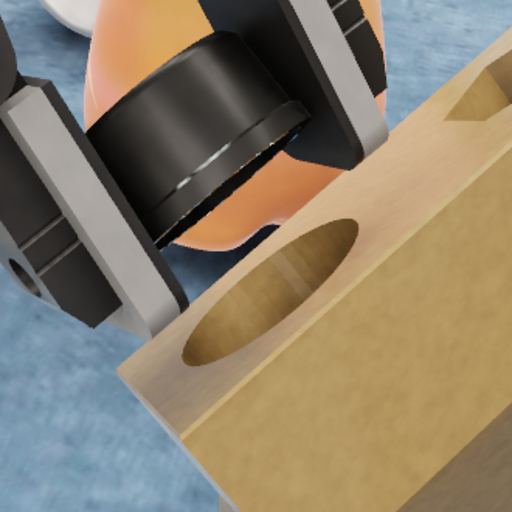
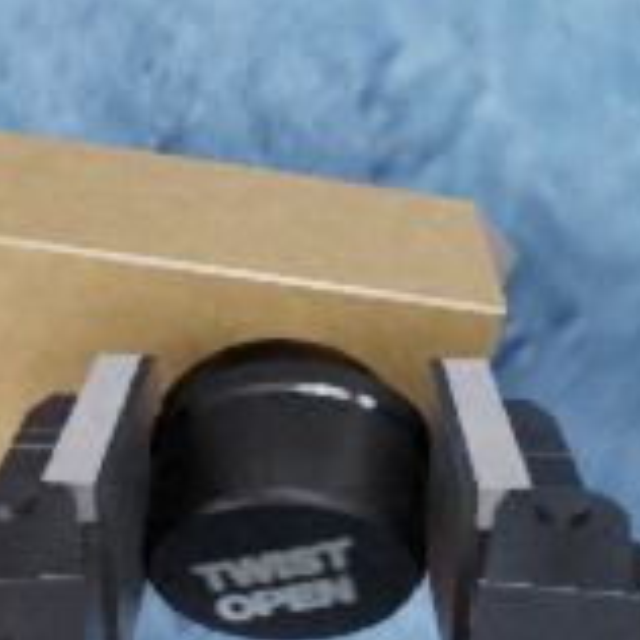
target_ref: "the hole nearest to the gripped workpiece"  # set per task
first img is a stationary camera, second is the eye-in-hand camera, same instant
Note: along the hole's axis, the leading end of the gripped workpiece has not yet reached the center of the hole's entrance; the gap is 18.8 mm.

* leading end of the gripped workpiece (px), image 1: (222, 193)
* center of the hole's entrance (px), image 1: (269, 290)
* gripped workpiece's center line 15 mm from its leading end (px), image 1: (153, 111)
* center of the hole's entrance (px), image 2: (277, 442)
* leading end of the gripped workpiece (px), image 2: (291, 452)
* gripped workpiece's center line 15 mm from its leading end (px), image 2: (287, 563)
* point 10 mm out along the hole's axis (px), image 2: (279, 492)
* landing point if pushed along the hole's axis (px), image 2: (285, 358)
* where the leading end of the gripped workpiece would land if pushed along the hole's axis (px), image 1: (303, 294)
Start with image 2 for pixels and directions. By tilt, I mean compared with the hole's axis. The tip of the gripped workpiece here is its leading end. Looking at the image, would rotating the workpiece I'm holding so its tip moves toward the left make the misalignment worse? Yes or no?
No
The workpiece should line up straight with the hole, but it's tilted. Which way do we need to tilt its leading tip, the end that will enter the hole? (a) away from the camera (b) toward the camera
a
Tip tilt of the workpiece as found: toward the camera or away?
As found, the tip is tilted 14° toward the camera.
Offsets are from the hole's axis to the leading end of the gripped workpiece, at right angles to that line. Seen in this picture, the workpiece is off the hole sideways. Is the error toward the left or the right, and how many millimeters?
Toward the right, 1.6 mm
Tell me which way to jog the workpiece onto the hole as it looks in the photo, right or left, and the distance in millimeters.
Left, 1.6 millimeters
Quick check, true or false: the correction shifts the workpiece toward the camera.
False
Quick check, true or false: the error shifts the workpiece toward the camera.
True
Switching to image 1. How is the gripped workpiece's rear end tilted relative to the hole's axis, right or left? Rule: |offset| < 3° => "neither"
neither
